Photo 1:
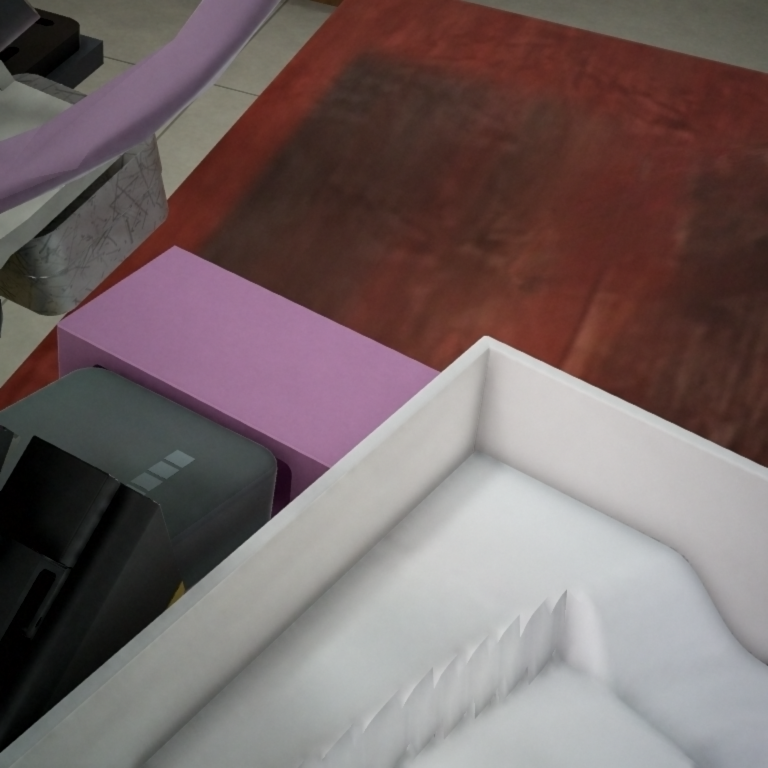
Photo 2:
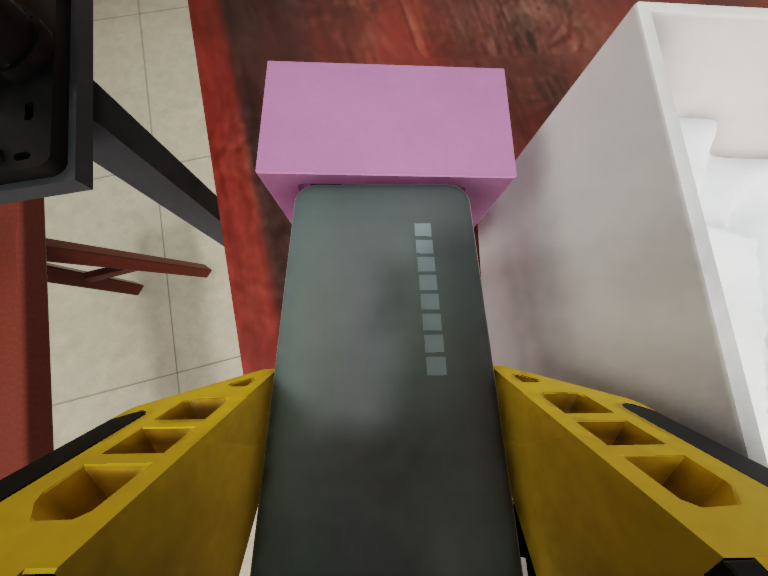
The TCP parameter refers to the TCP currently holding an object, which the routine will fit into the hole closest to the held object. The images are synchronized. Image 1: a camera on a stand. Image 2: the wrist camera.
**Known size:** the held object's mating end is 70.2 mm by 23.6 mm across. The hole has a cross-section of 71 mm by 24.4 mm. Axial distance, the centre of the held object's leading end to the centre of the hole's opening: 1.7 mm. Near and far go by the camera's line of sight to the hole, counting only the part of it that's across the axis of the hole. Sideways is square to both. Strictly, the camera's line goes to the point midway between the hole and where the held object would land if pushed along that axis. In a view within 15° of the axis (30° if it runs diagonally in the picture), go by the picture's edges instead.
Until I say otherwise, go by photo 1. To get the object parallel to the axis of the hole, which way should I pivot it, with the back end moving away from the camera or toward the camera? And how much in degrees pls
away, 6°
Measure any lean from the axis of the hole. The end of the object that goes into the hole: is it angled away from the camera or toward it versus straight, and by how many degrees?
Away from the camera, 6°
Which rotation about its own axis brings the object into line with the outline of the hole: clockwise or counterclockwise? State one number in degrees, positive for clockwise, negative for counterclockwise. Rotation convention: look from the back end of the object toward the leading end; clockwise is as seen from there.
+1
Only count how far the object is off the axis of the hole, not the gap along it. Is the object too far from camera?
No
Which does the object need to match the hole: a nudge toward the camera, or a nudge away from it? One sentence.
It needs a nudge away from the camera.
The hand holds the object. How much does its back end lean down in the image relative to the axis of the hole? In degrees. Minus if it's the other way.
-4
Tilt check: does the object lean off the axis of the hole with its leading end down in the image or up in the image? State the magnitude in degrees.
down, 4°
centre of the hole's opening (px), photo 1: (188, 444)
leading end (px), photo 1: (185, 439)
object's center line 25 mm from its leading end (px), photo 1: (127, 476)
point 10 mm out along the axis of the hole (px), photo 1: (165, 462)
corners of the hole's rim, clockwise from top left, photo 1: (91, 360), (292, 465), (287, 531), (93, 425)
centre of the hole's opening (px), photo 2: (381, 200)
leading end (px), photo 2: (382, 199)
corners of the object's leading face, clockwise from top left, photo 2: (305, 182), (459, 181), (446, 214), (317, 215)
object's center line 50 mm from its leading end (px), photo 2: (383, 309)
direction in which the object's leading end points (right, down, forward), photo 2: [-0.01, -0.94, 0.33]
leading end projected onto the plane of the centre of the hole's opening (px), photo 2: (382, 196)
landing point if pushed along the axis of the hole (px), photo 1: (188, 436)
